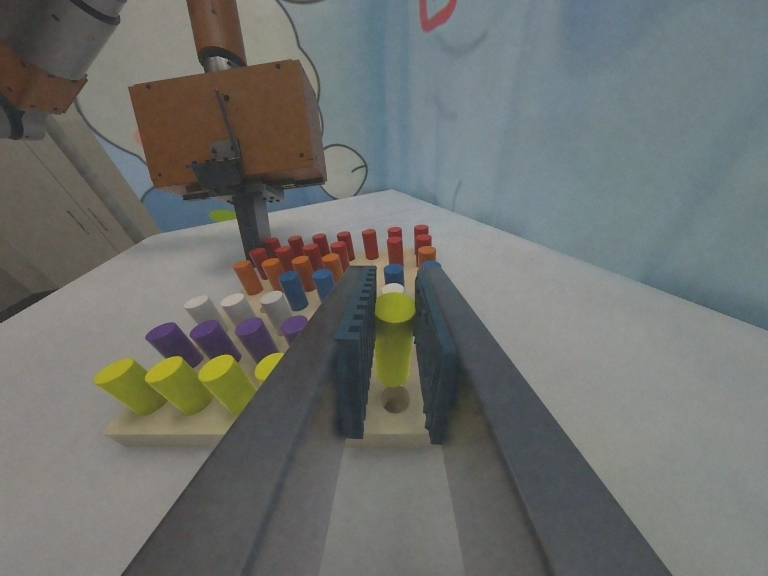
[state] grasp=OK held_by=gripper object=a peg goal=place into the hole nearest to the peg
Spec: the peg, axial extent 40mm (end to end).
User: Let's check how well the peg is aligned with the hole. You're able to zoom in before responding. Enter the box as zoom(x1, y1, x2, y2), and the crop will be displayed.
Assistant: zoom(320, 300, 490, 470)
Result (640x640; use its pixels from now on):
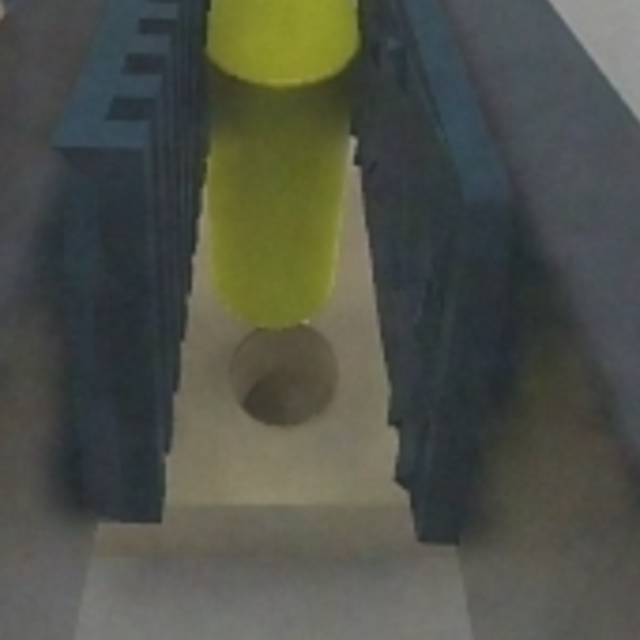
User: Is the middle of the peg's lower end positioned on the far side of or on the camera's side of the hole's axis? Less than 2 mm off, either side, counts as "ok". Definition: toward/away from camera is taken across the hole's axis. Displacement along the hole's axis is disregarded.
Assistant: ok
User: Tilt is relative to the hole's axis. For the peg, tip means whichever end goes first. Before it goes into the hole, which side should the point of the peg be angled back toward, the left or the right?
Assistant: It should be angled back toward the right.
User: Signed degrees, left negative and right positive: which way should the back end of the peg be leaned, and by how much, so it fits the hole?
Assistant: -5°
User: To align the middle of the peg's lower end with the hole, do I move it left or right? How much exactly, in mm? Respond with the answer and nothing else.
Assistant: 0.4 mm left
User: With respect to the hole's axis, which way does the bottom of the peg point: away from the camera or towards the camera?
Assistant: Away
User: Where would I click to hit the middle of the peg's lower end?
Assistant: (272, 270)
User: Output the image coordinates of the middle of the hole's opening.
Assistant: (283, 370)
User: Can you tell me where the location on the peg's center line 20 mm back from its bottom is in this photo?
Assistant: (275, 165)
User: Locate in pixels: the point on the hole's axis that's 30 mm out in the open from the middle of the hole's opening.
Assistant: (263, 224)
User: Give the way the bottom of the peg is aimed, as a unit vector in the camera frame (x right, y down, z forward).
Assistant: [0.01, 0.77, 0.64]
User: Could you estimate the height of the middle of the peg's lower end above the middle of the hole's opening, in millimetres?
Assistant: 21.4
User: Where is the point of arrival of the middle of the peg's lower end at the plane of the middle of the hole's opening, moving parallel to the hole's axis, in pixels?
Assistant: (286, 369)
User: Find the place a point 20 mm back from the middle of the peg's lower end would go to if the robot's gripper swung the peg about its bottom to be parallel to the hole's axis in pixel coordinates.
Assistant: (256, 152)
